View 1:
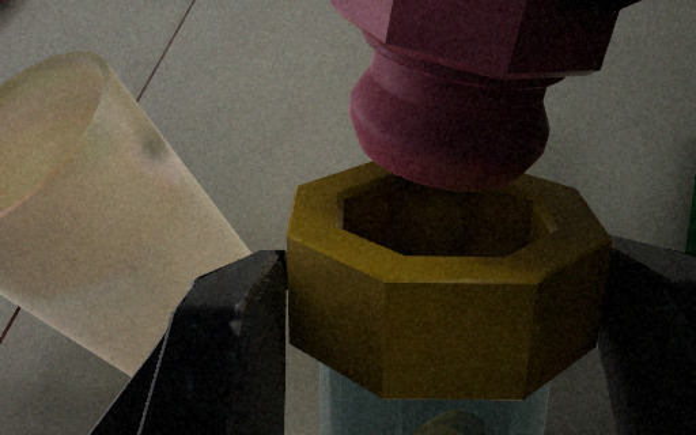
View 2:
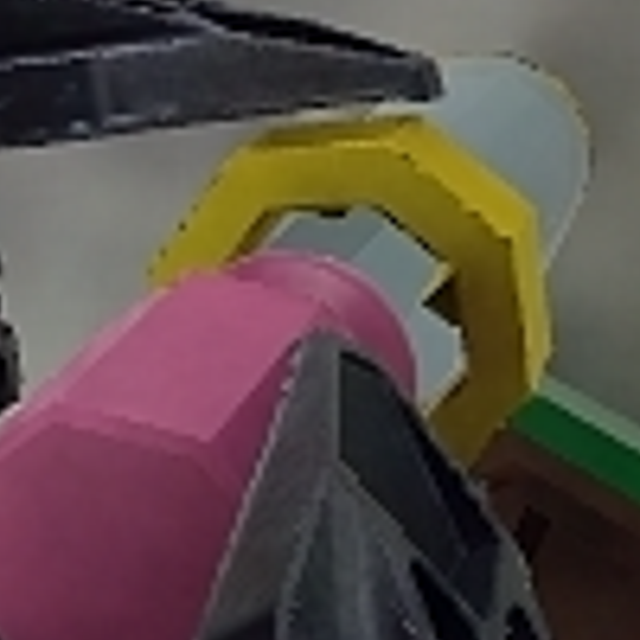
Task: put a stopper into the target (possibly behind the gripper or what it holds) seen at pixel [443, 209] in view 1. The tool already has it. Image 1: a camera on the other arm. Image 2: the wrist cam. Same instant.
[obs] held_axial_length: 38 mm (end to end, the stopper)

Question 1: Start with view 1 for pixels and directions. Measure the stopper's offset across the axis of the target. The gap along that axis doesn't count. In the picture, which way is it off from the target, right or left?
left

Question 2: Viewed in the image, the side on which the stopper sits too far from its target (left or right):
Left

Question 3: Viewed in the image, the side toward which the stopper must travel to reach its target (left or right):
Right

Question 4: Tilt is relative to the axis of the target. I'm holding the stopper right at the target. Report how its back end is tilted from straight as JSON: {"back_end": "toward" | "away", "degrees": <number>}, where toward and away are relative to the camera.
{"back_end": "toward", "degrees": 6}

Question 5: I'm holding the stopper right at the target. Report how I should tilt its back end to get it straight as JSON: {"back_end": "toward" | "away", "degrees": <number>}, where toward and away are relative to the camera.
{"back_end": "away", "degrees": 6}

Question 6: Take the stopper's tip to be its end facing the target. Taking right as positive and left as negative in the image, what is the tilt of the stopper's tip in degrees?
-9°

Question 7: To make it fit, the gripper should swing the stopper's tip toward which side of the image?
Right
